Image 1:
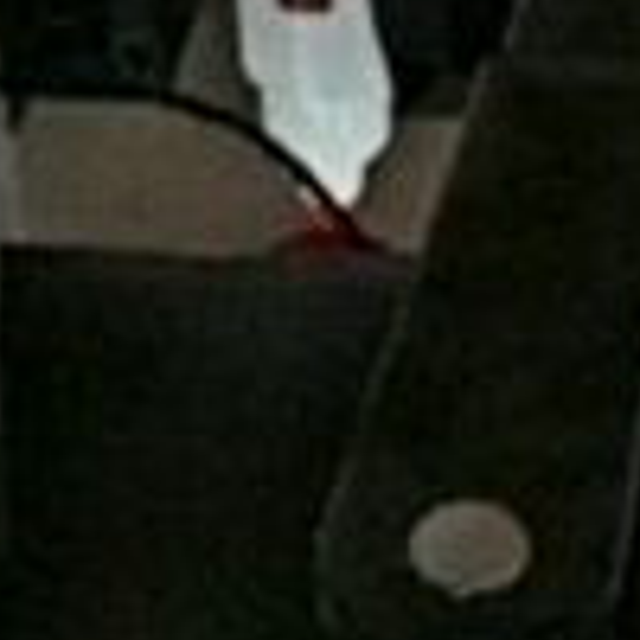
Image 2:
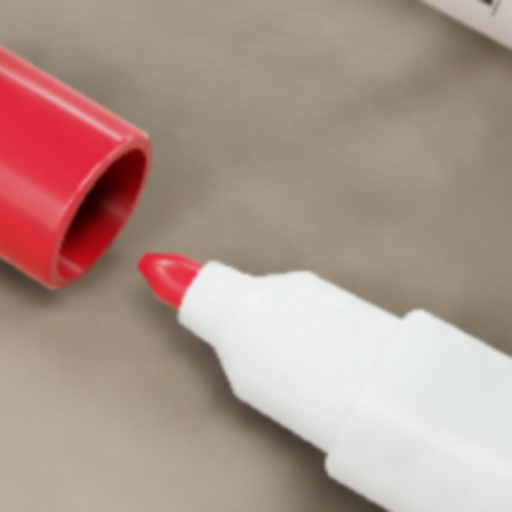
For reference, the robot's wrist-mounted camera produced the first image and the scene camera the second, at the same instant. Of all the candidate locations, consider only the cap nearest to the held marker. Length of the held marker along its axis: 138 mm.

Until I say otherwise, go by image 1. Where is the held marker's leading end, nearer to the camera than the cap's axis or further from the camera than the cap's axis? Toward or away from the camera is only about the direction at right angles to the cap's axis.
further
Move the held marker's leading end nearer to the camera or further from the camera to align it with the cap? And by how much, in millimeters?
nearer, 2.1 mm
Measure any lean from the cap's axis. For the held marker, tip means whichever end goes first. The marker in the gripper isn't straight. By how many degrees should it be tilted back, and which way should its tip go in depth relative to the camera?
4°, tip toward the camera
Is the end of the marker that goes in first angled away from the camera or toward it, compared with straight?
away
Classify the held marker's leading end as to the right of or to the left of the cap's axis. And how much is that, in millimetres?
right, 0.5 mm
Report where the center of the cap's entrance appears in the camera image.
[329, 272]
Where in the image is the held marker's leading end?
[331, 224]
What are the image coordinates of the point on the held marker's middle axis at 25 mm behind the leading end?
[323, 50]
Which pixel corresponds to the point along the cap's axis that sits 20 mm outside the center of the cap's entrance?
[321, 131]
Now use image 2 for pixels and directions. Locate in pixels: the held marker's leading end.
[142, 260]
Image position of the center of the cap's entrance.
[102, 213]
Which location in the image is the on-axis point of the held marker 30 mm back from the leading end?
[430, 423]
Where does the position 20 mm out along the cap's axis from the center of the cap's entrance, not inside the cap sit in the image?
[286, 327]
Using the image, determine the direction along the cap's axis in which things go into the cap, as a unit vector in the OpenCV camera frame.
[-0.84, -0.51, 0.17]
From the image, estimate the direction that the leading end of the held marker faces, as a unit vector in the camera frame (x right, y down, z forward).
[-0.85, -0.47, 0.22]
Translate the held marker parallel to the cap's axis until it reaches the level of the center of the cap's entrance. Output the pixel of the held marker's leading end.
[96, 232]
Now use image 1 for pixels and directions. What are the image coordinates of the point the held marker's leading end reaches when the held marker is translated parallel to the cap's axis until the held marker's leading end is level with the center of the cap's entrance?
[333, 260]
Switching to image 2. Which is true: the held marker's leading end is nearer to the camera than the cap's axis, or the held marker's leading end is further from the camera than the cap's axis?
further
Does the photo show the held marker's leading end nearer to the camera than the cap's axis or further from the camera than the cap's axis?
further
